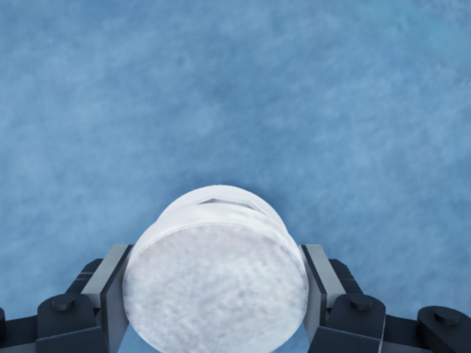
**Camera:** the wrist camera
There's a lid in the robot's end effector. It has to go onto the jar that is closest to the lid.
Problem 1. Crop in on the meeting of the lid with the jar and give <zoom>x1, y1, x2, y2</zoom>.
<zoom>70, 83, 340, 353</zoom>
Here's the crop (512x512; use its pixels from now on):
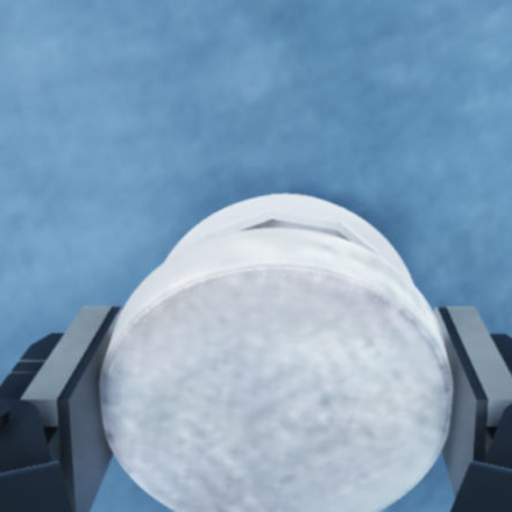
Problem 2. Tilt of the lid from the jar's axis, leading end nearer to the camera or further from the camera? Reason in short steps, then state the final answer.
If it were straight, the lid would be seen about 18° from end-on
It's seen about 40° from end-on
Its rear end leans 40 - 18 = 22° further from the camera, so its leading end points nearer to the camera
So: Nearer
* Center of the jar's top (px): [283, 344]
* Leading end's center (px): [278, 367]
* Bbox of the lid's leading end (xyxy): [111, 225, 443, 487]
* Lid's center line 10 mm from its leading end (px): [276, 408]
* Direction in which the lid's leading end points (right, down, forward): [-0.01, -0.45, 0.89]
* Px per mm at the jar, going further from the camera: 5.2
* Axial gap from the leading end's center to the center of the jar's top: 14.3 mm
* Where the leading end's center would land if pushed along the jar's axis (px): [280, 343]
